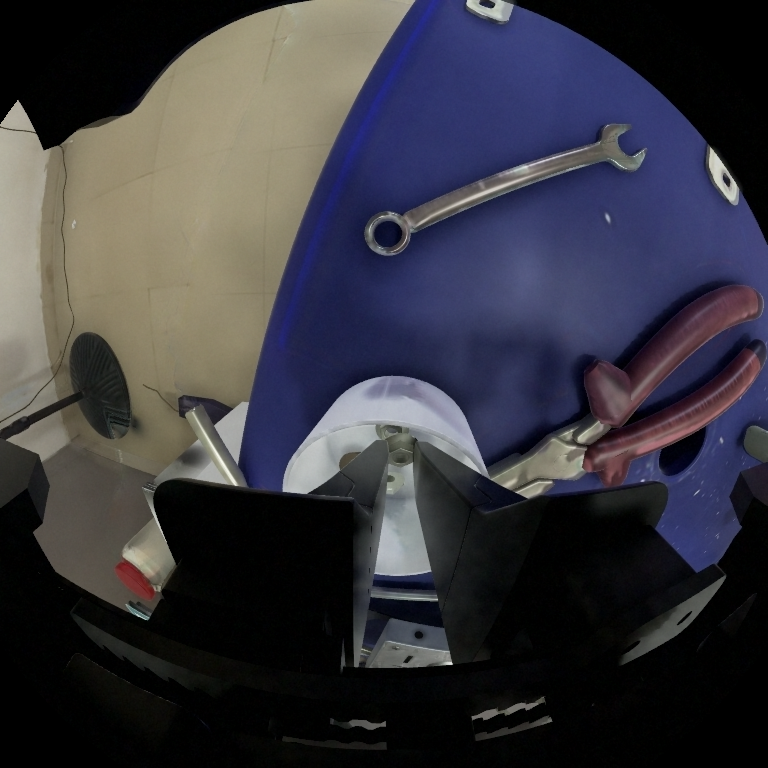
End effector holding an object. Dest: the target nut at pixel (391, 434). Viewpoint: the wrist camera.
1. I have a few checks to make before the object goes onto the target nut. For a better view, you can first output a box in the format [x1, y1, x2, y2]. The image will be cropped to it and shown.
[340, 380, 440, 480]
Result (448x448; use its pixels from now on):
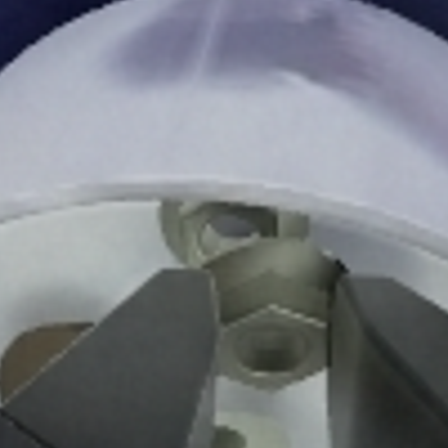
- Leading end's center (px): (268, 301)
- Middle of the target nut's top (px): (230, 243)
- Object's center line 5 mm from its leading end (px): (271, 347)
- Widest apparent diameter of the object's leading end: 177 px
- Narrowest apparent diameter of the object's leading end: 125 px
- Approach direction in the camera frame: [0.10, -0.34, 0.93]
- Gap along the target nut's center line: 14.8 mm
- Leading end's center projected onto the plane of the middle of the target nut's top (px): (278, 213)

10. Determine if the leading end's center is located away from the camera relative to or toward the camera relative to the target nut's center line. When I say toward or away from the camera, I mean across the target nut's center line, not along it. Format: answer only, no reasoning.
Toward

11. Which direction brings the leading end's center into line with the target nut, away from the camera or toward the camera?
Away

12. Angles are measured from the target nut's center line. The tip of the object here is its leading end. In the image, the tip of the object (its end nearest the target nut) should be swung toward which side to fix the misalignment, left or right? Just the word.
right

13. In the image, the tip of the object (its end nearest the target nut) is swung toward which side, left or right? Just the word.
left

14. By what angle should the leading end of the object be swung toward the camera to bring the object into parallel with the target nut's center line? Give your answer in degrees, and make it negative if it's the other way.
-12.2

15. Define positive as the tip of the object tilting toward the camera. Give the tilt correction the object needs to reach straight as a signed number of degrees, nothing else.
-12.2

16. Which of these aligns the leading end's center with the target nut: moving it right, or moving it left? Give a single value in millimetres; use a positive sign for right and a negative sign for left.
-3.9

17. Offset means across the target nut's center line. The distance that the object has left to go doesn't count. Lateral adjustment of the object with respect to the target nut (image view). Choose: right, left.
Left
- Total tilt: 14.2 degrees
